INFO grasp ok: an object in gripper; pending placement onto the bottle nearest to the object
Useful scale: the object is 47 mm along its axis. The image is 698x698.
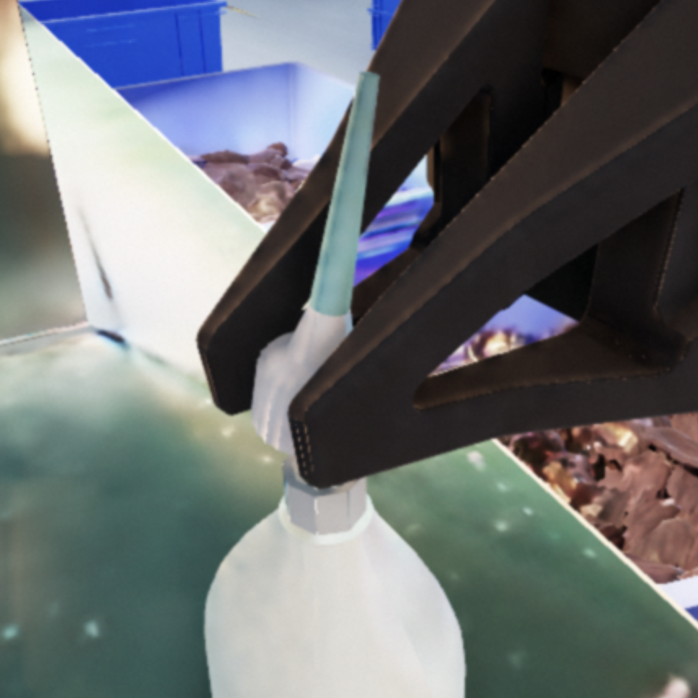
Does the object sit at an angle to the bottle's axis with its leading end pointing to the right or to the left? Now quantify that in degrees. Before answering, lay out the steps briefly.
Leading end at [309, 423]
30 mm back along its center line: [344, 220]
If it were straight, that would be at [299, 220]
The difference has a component of 45.2 px to the right
At about 8.55 px/mm, that's 45.2 / 8.55 = 5.3 mm
Its upper end leans asin(5.3 / 30) = 10° that way, so its leading end points to the left
So: 10° left

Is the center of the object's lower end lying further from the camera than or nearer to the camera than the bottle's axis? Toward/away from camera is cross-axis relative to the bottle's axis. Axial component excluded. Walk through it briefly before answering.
Leading end at [309, 423], bottle at [324, 467]
Gap along the axis ≈ 9.6 mm
Pushed straight on, it lands at [312, 475]
Its miss has a component of 8.2 px nearer to the camera
Scale that way ≈ 4.67 px/mm
Offset = 8.2 / 4.67 = 1.8 mm
So: nearer

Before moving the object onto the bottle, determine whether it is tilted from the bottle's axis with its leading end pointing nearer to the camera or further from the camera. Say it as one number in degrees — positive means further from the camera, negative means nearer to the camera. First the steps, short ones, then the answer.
If it were straight, the object would be seen about 52° from end-on
It's seen about 53° from end-on
Its upper end leans 53 - 52 = 1° further from the camera, so its leading end points nearer to the camera
So: -1

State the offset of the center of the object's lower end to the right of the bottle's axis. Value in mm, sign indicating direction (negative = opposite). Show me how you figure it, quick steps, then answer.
Leading end at [309, 423], bottle at [324, 467]
Gap along the axis ≈ 9.6 mm
Pushed straight on, it lands at [312, 475]
Its miss has a component of 11.9 px to the left
Scale that way ≈ 6.9 px/mm
Offset = 11.9 / 6.9 = 1.7 mm
So: -1.7
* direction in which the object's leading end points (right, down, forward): [-0.13, 0.85, 0.51]
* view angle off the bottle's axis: 48°
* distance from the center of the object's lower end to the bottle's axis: 2.5 mm
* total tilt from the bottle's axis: 10°
